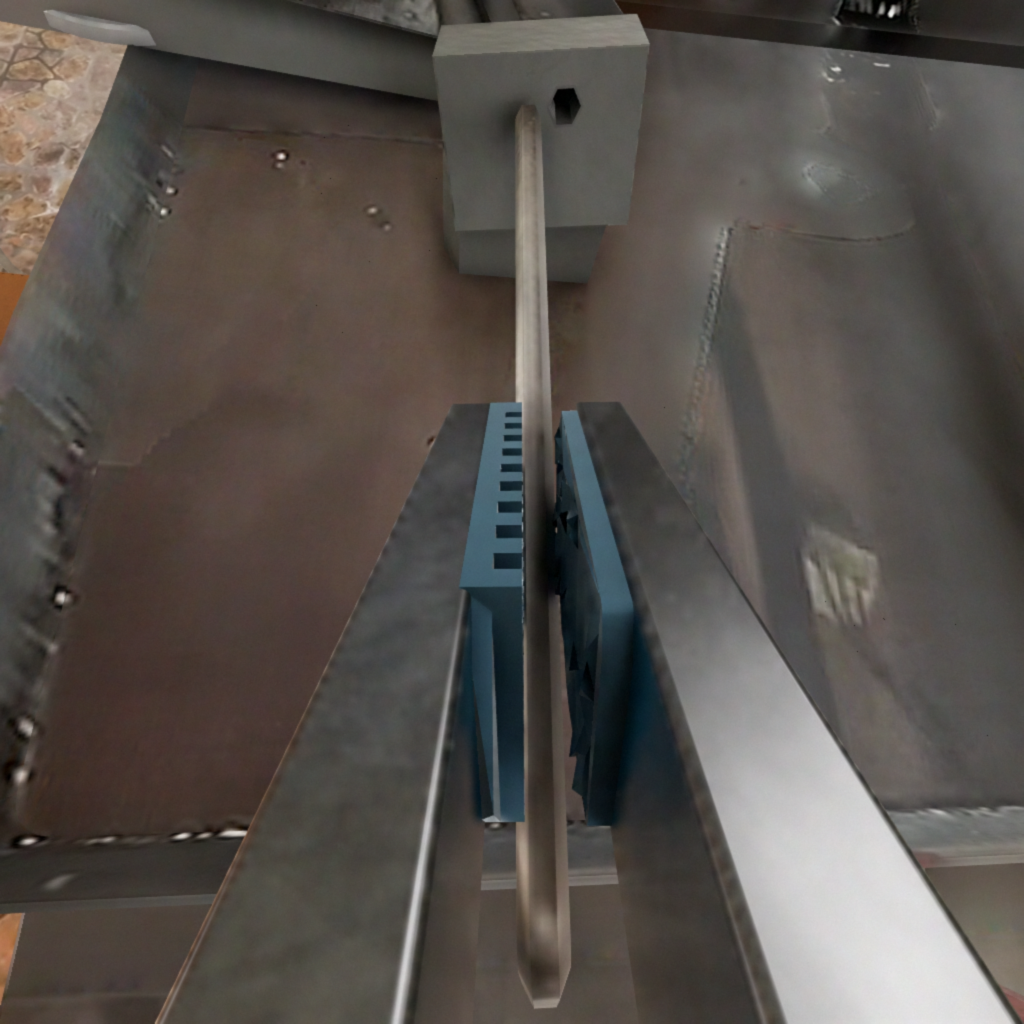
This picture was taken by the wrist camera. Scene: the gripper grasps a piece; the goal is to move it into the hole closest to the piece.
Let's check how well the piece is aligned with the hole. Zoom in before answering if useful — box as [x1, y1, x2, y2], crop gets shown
[440, 40, 640, 240]
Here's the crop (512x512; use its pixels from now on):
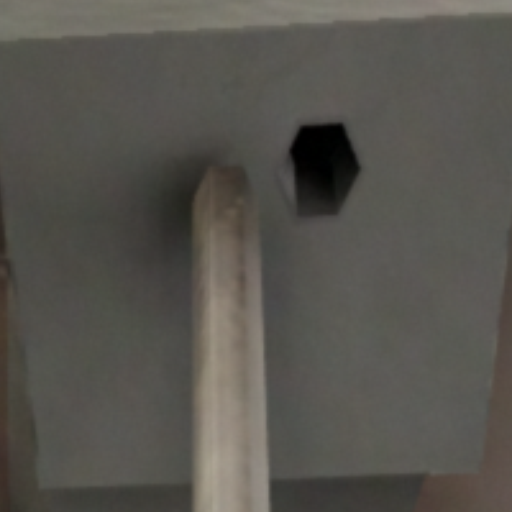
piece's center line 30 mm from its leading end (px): (229,425)
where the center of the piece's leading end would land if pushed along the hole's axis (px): (225,180)
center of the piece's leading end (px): (225,199)
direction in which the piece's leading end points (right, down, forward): [0.00, -0.90, 0.45]

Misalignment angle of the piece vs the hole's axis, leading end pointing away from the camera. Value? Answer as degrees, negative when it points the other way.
-9

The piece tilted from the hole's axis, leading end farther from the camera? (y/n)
no
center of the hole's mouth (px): (319,171)
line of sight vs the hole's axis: 18°
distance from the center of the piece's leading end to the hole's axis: 8 mm
